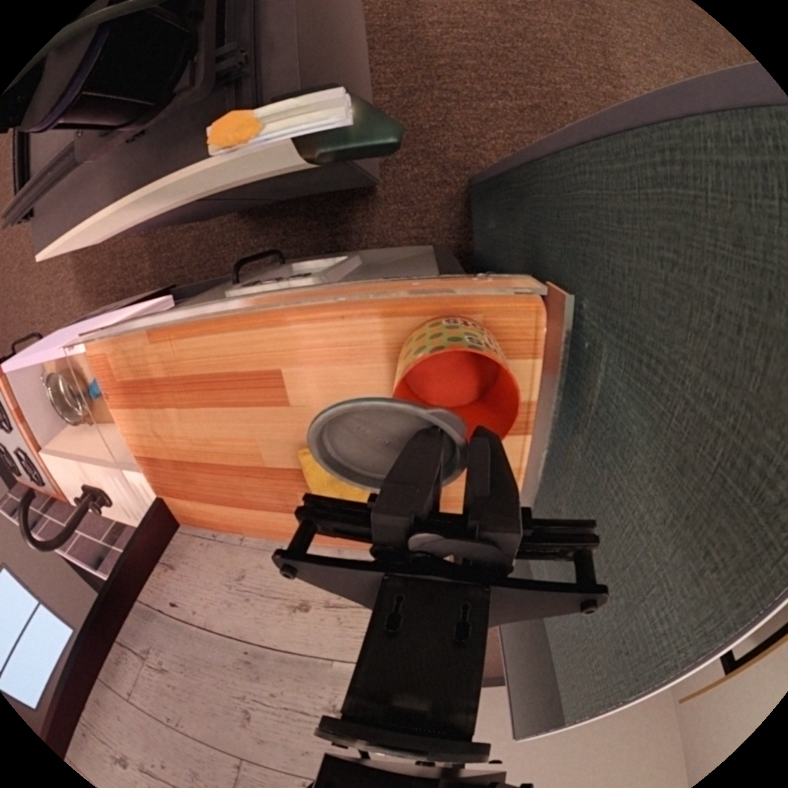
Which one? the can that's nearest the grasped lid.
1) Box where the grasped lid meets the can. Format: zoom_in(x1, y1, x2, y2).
zoom_in(160, 150, 570, 560)
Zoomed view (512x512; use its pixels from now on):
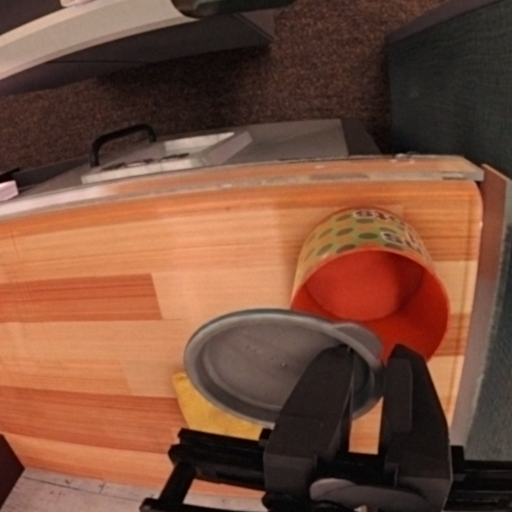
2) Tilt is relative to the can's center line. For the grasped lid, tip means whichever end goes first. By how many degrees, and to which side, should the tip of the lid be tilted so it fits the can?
2° to the left
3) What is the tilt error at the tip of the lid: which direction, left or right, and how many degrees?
Right, 2°
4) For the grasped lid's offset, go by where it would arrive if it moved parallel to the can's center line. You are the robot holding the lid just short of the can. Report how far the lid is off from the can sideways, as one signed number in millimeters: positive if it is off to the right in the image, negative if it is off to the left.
-30.1 mm
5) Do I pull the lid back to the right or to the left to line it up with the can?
right
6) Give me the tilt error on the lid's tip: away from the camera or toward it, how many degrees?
Toward the camera, 16°
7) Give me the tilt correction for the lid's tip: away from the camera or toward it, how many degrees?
Away from the camera, 16°
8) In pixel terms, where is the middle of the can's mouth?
[370, 323]
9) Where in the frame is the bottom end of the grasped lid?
[285, 366]
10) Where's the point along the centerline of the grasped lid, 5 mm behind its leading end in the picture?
[283, 379]
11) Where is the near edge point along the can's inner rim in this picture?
[375, 249]
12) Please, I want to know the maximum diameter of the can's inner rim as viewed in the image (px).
157 px
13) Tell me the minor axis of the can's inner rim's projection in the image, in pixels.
134 px
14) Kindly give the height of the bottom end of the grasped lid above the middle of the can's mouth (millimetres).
29.0 mm
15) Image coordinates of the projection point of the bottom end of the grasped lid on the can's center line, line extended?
[376, 370]
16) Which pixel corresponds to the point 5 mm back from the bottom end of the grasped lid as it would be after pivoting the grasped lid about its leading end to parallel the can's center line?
[283, 376]
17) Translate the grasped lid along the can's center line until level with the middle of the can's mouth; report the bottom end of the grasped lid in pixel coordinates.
[293, 320]
